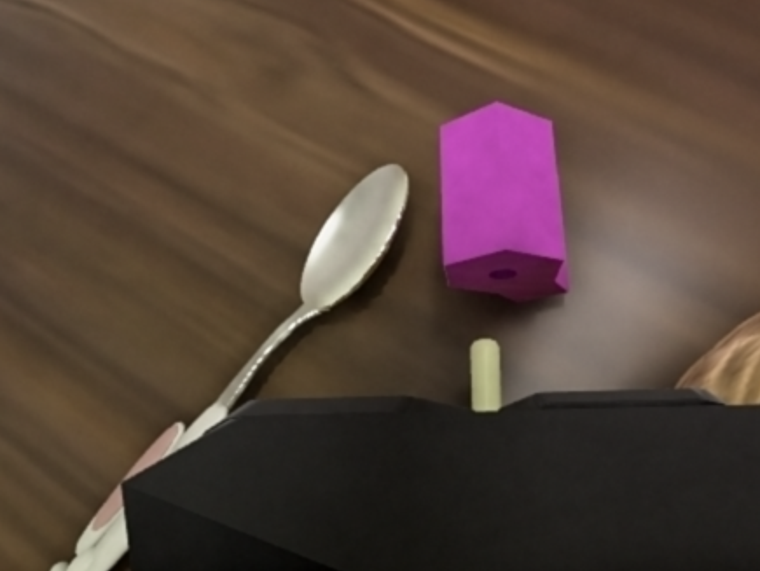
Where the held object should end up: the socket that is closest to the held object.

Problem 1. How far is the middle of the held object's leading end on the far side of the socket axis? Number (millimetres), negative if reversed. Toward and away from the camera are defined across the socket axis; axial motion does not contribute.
-1.7
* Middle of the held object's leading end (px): (484, 339)
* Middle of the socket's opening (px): (502, 274)
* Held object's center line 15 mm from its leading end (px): (486, 398)
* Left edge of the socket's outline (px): (488, 275)
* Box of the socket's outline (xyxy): [488, 269, 517, 279]
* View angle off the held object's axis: 83.3 degrees
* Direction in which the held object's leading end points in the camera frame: [-0.02, -0.98, 0.19]
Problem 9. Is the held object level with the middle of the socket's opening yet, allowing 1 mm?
No
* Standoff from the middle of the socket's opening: 18.2 mm
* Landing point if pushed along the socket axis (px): (481, 273)
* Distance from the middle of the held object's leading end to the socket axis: 6.0 mm
